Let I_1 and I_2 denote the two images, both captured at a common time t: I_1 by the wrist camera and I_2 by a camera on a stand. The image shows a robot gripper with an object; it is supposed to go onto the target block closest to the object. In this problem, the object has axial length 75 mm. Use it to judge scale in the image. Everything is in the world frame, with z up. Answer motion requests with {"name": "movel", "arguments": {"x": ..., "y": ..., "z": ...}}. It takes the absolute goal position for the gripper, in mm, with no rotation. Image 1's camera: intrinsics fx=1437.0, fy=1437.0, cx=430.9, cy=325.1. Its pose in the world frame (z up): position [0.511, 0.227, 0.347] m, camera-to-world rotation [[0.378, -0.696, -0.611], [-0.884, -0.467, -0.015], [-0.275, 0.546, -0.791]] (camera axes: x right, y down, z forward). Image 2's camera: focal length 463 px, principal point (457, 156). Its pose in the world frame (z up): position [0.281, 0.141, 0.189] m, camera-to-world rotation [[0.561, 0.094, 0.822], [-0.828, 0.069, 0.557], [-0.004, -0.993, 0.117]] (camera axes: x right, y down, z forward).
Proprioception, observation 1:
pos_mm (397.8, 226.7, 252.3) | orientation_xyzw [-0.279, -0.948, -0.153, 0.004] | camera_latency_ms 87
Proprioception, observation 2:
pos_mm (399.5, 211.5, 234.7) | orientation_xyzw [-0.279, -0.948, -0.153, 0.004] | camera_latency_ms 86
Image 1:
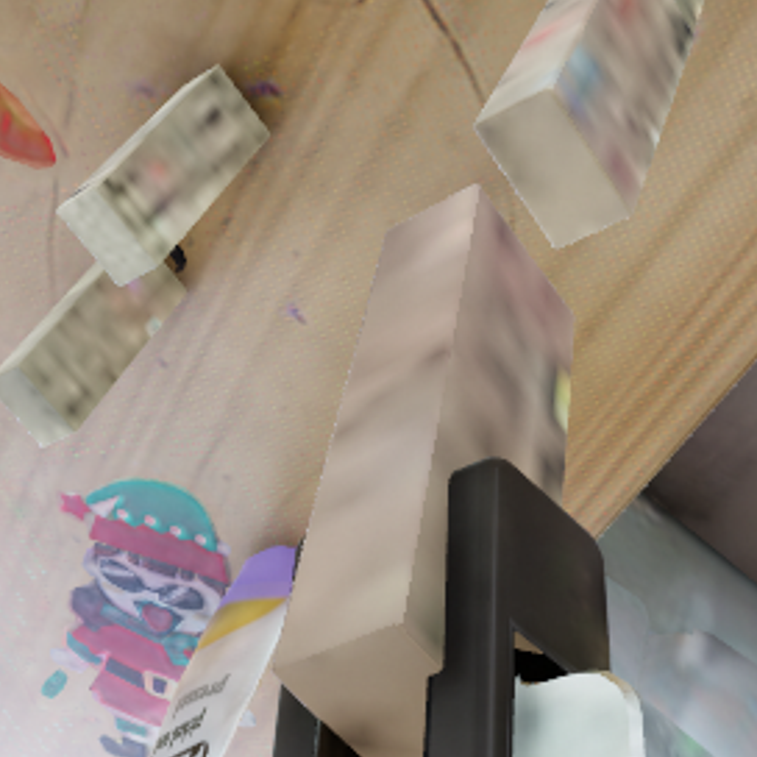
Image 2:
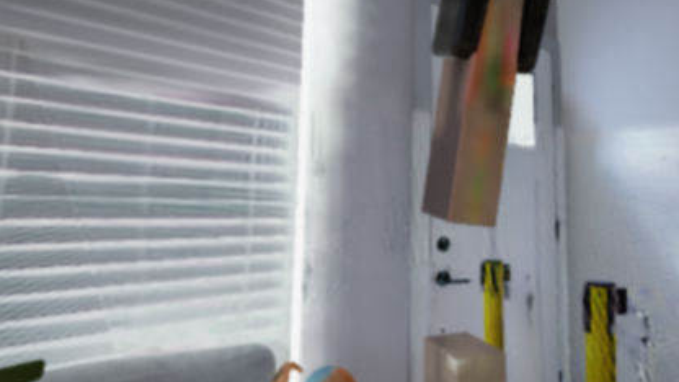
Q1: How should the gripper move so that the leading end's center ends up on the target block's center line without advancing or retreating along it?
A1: {"name": "movel", "arguments": {"x": 397.9, "y": 208.3, "z": 234.7}}
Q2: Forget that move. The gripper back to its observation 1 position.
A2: {"name": "movel", "arguments": {"x": 397.8, "y": 226.7, "z": 252.3}}
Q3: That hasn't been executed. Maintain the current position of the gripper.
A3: {"name": "movel", "arguments": {"x": 399.5, "y": 211.5, "z": 234.7}}
